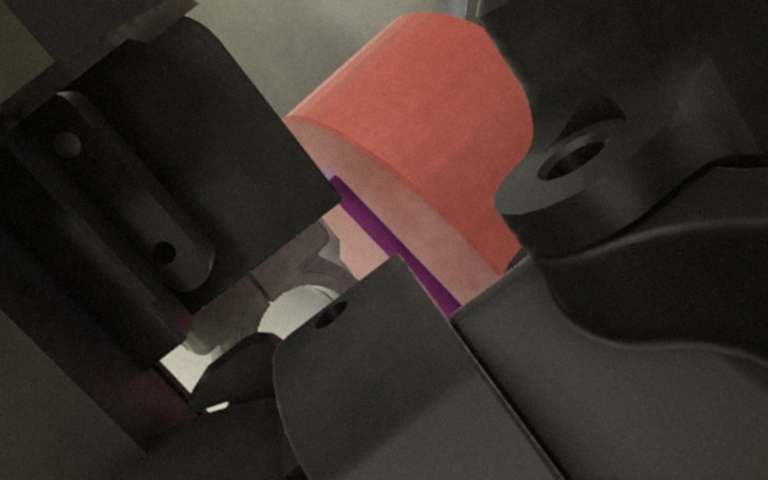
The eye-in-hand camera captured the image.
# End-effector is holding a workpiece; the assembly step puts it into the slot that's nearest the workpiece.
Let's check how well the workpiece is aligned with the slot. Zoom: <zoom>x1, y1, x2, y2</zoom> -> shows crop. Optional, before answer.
<zoom>180, 70, 550, 440</zoom>
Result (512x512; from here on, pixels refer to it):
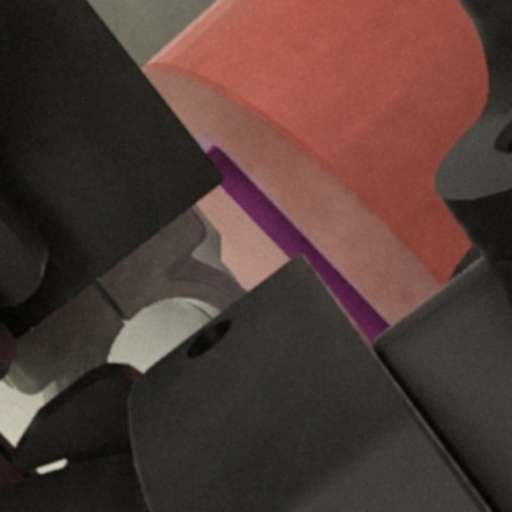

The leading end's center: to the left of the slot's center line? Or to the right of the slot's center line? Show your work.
Leading end at (247, 291), slot at (316, 269)
Gap along the axis ≈ 10.0 mm
Pushed straight in, it lands at (288, 250)
Its miss has a component of 33.2 px to the left
Scale that way ≈ 5.98 px/mm
Offset = 33.2 / 5.98 = 5.6 mm
=> left

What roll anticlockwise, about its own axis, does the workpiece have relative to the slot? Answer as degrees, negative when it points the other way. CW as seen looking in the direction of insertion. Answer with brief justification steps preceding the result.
Across its leading end, its midline runs from (161, 179) to (326, 393)
Matched to the slot, that would run from (150, 185) to (342, 394)
So it's rolled about 14° clockwise
=> -14

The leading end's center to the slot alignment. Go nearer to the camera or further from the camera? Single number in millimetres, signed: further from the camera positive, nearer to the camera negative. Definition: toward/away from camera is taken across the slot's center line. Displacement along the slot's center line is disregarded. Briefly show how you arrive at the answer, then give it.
Leading end at (247, 291), slot at (316, 269)
Gap along the axis ≈ 10.0 mm
Pushed straight in, it lands at (288, 250)
Its miss has a component of 6.1 px further from the camera
Scale that way ≈ 1.37 px/mm
Offset = 6.1 / 1.37 = 4.5 mm
=> -4.5

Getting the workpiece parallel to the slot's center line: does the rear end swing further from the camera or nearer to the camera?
further

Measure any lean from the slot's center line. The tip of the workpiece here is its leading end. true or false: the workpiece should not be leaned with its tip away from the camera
true

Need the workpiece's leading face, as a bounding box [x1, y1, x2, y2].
[146, 175, 347, 398]

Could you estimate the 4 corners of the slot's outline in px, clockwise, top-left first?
(214, 141), (446, 384), (405, 379), (198, 163)

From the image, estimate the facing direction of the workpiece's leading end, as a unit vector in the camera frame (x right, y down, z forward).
[0.66, -0.64, 0.39]

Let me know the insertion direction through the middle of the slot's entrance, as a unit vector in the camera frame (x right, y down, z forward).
[0.69, -0.69, 0.23]
